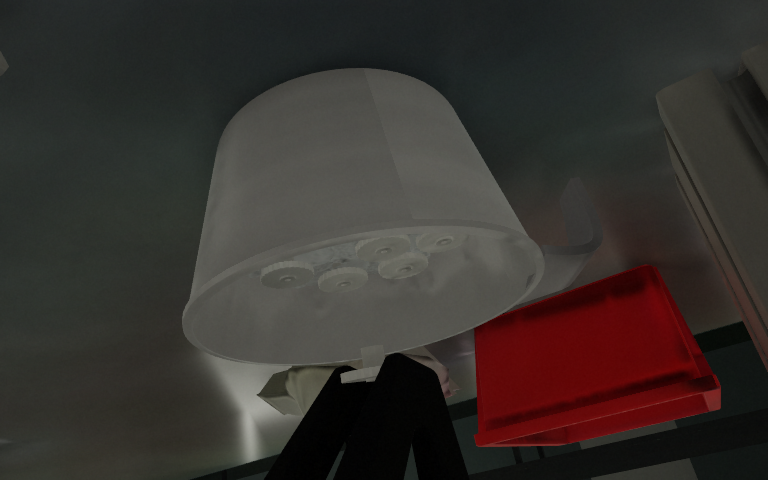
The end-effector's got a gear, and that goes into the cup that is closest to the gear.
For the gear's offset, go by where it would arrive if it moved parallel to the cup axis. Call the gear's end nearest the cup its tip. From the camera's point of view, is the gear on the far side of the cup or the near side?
The near side
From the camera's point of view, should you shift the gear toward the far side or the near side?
The far side
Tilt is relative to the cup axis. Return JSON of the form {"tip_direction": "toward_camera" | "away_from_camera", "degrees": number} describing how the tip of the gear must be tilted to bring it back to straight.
{"tip_direction": "away_from_camera", "degrees": 9}
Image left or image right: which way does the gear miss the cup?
Image left
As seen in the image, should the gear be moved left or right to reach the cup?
Right
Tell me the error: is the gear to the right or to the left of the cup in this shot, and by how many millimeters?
To the left, 1.0 millimeters
